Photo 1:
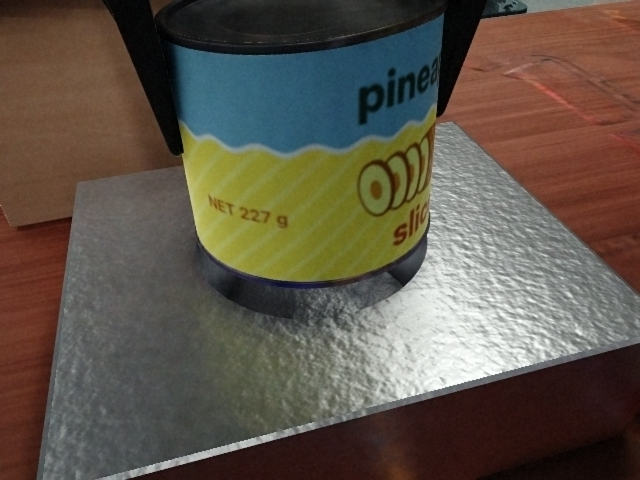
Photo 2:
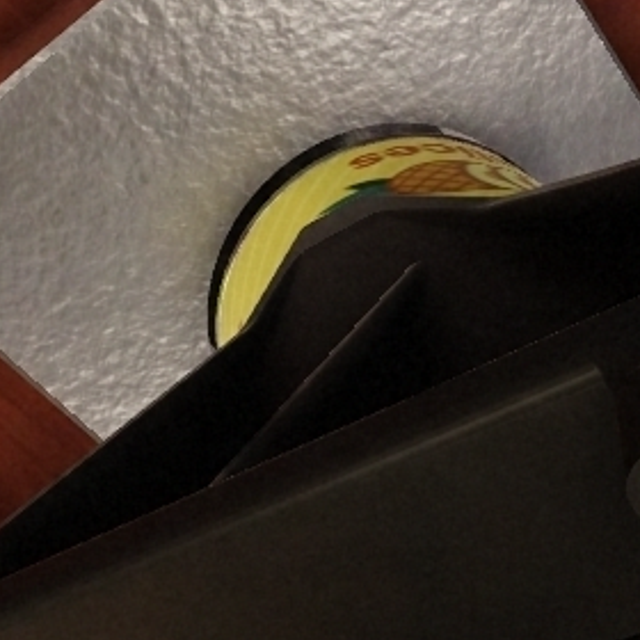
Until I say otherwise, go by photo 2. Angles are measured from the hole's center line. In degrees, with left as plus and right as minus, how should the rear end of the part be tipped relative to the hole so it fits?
-3.3°
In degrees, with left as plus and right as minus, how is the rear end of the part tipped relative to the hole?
+3.3°
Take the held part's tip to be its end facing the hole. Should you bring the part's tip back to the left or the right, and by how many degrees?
The left, 3.3°
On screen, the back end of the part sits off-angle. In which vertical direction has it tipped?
Down
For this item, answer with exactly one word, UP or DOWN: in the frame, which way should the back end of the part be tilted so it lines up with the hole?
UP
